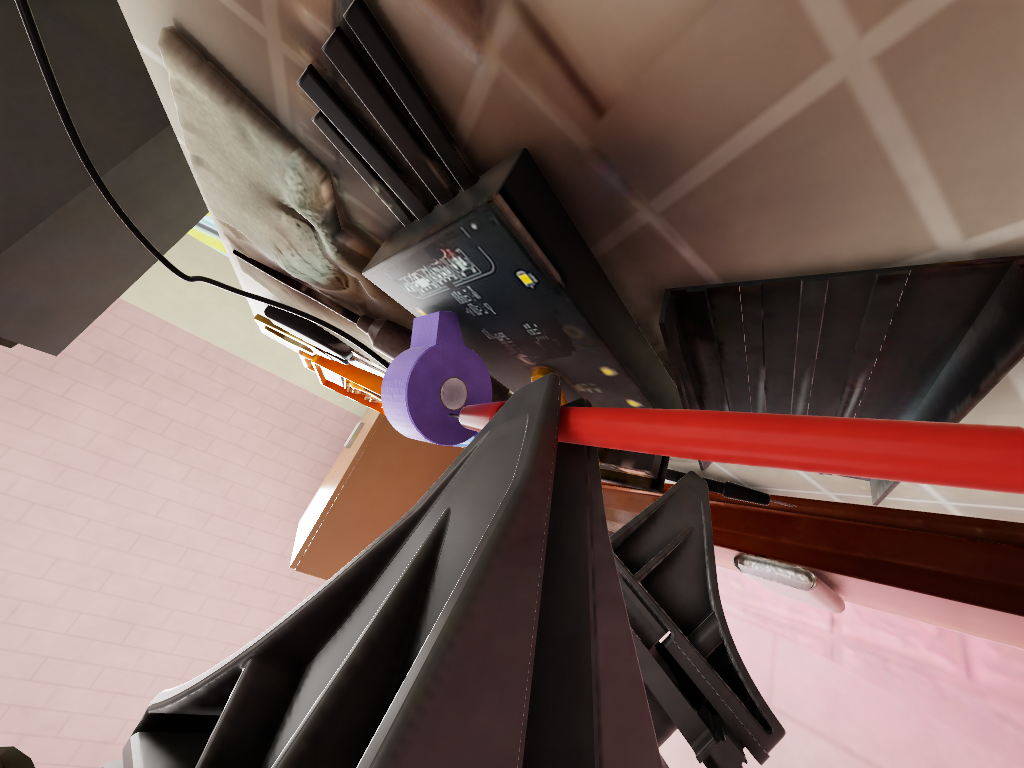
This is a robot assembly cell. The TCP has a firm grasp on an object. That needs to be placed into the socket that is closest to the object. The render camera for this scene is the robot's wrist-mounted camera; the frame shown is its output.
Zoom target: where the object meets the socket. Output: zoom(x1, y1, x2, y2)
zoom(410, 350, 530, 470)
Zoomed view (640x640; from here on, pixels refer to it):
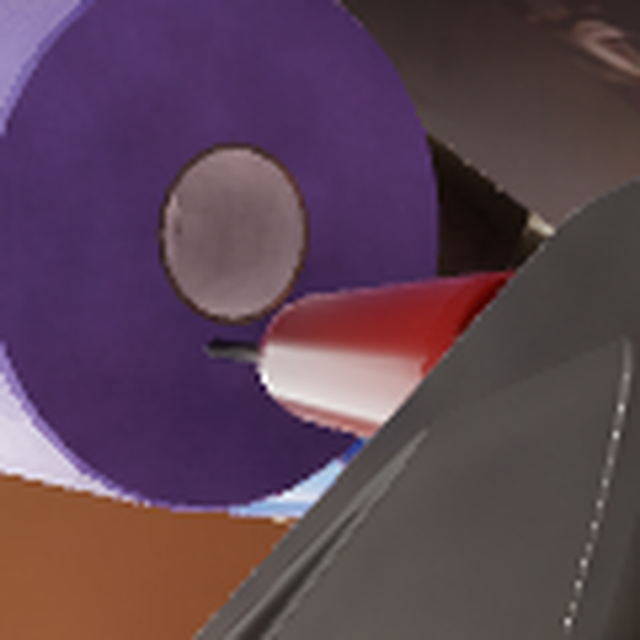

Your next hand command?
Swing the object's back end 8° away from the camera, pivoting on its leading end. Shift the object 7.7 mm up in the image and 2.8 mm away from the camera. Then push it straight in.
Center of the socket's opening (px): (235, 233)
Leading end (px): (206, 348)
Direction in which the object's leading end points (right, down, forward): [-0.60, 0.04, 0.80]
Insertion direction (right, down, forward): [-0.71, 0.00, 0.71]
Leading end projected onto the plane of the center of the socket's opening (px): (191, 346)
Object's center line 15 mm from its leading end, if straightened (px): (351, 364)
